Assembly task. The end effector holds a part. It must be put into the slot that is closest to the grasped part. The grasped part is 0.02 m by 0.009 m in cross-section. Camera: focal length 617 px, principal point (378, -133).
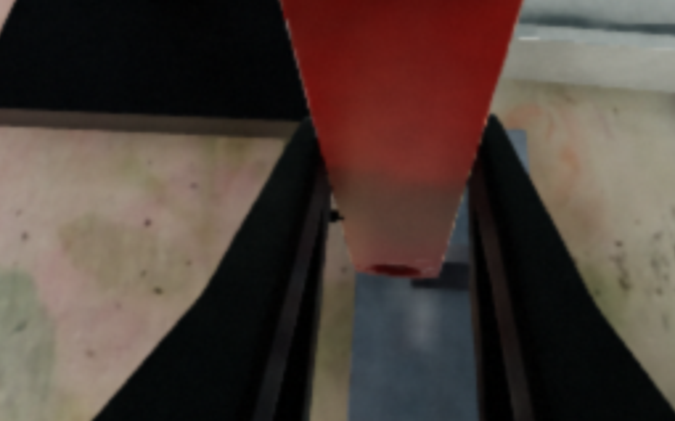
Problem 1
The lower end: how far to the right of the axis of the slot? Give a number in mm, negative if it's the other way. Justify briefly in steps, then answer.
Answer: Lower end at (396, 255), slot at (452, 266)
Gap along the axis ≈ 9.0 mm
Pushed straight in, it lands at (396, 262)
Its miss has a component of 55.6 px left
Scale that way ≈ 3.93 px/mm
Offset = 55.6 / 3.93 = 14.1 mm
=> -14.1
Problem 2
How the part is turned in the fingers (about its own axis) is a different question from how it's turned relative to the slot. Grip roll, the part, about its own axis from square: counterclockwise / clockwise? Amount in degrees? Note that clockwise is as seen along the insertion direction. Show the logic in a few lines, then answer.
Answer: Across its lower end, its midline runs from (370, 253) to (423, 257)
Square in the fingers, that would run from (369, 254) to (423, 257)
So it's rolled about 1° clockwise
=> clockwise, 1°
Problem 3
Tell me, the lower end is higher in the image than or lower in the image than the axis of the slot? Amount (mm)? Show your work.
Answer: Lower end at (396, 255), slot at (452, 266)
Gap along the axis ≈ 9.0 mm
Pushed straight in, it lands at (396, 262)
Its miss has a component of 4.5 px toward the top of the picture
Scale that way ≈ 4.62 px/mm
Offset = 4.5 / 4.62 = 1.0 mm
=> higher, 1.0 mm
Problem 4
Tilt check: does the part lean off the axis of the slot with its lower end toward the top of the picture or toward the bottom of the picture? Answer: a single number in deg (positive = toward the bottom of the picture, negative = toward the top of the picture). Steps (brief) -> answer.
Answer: Lower end at (396, 255)
50 mm back along its center line: (397, 202)
If it were straight, that would be at (395, 204)
The difference has a component of 2.5 px toward the top of the picture
At about 6.04 px/mm, that's 2.5 / 6.04 = 0.4 mm
Its top leans asin(0.4 / 50) = 0° that way
=> 0
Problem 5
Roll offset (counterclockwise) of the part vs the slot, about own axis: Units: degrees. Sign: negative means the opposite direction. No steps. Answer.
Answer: -1
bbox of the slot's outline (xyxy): [410, 241, 495, 292]
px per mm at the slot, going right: 3.9
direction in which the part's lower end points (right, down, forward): [0.02, 0.67, 0.75]
